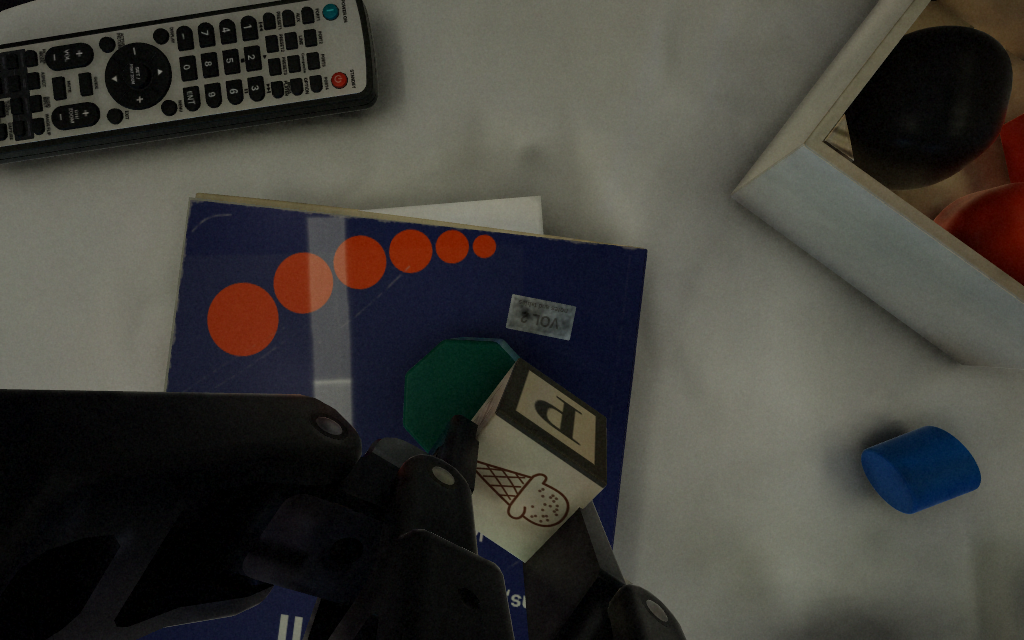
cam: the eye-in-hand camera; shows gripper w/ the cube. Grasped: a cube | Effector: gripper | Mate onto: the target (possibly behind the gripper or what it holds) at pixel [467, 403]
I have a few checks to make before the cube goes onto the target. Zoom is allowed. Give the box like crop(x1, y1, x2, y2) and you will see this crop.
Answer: crop(270, 130, 760, 620)
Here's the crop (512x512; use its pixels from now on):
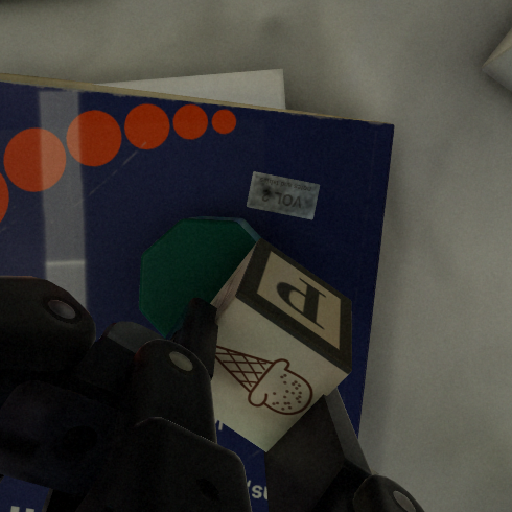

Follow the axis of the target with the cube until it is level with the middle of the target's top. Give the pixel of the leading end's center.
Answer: (273, 303)

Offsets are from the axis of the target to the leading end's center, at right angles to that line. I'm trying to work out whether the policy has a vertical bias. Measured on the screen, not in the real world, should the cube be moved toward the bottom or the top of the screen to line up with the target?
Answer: Top

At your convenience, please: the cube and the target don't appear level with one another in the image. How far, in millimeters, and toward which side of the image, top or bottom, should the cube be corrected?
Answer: Toward the top, 4.8 mm

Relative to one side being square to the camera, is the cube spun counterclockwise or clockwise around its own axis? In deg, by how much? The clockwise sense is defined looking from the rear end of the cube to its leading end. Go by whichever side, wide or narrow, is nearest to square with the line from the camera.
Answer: 22° clockwise

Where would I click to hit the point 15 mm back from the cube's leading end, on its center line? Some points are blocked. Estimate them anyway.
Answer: (264, 341)

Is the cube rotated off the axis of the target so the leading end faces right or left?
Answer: Right

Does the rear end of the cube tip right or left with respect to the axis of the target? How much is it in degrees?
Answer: 8° left

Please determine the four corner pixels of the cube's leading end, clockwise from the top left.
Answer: (260, 236), (352, 300), (284, 375), (199, 317)

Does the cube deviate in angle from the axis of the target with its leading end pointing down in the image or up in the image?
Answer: Up

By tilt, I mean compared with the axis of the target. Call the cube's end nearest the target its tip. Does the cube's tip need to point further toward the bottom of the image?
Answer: Yes

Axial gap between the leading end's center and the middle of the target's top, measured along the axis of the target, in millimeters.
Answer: Can't tell exactly when looking along the axis: probably 0 to 14 mm. A look from the side would settle it.

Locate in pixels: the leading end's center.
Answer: (273, 308)

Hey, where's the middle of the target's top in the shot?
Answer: (205, 286)
